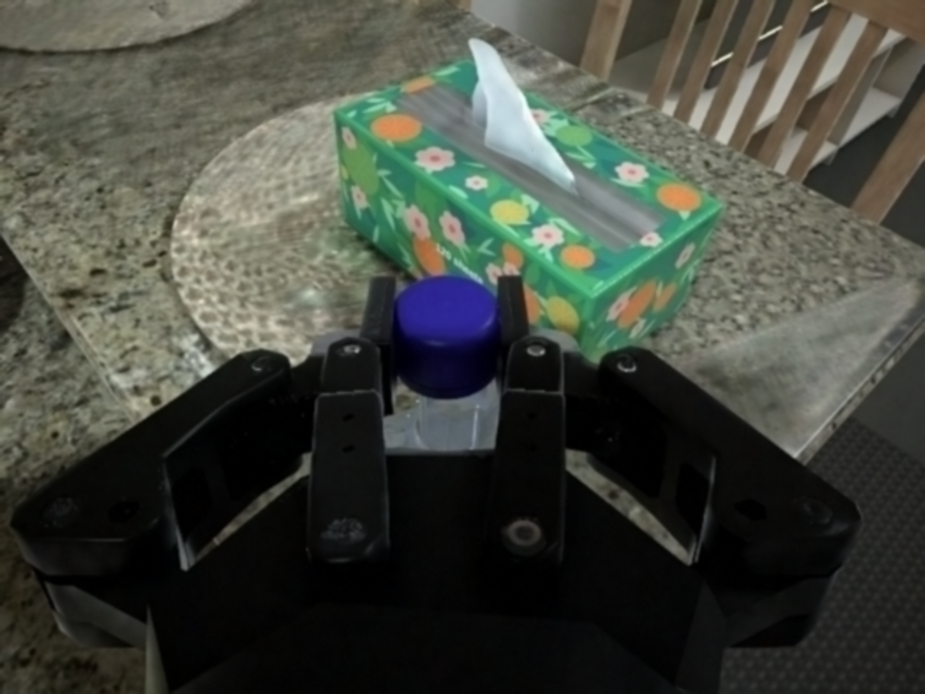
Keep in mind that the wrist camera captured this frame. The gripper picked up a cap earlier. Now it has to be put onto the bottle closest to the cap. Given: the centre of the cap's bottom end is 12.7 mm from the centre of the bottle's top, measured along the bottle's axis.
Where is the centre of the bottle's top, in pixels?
(458, 392)

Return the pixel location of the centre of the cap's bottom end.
(447, 360)

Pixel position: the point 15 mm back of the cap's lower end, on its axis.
(446, 320)

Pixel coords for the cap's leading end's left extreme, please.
(394, 359)

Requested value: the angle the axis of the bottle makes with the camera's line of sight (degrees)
36.7

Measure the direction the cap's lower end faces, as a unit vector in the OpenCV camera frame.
[0.01, 0.71, 0.70]

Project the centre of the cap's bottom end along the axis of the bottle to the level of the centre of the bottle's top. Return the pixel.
(446, 388)

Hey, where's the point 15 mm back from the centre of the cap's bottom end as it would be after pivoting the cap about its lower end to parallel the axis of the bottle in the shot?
(448, 323)

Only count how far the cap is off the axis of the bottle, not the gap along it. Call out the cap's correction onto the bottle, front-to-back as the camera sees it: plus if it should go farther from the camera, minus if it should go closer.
-1 mm

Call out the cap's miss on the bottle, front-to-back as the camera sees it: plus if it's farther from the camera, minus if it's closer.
+1 mm

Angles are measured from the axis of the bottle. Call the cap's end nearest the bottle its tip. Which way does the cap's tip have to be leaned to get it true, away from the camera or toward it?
Away
